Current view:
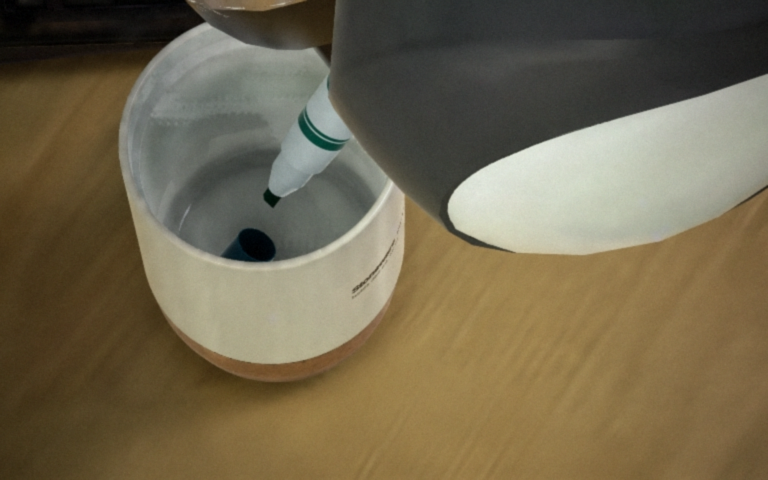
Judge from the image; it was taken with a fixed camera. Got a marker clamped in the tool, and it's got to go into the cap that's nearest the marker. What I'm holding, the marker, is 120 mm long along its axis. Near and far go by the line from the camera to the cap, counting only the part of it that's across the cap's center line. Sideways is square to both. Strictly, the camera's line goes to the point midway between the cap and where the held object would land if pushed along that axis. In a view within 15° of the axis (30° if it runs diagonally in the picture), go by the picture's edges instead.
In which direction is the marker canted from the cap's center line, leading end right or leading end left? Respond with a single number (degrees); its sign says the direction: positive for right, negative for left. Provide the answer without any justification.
-1
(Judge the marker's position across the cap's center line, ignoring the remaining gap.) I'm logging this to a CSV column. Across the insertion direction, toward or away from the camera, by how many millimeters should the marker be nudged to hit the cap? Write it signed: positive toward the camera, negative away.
-5
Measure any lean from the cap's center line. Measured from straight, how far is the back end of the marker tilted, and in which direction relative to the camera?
2°, away from the camera
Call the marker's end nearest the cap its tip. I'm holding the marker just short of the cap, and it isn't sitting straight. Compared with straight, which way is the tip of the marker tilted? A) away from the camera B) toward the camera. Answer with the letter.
B
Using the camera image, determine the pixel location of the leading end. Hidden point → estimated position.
[268, 204]
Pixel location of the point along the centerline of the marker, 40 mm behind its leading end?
[329, 124]
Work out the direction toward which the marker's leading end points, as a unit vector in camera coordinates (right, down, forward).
[-0.49, 0.61, 0.63]
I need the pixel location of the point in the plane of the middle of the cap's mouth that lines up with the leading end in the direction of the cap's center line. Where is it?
[239, 245]
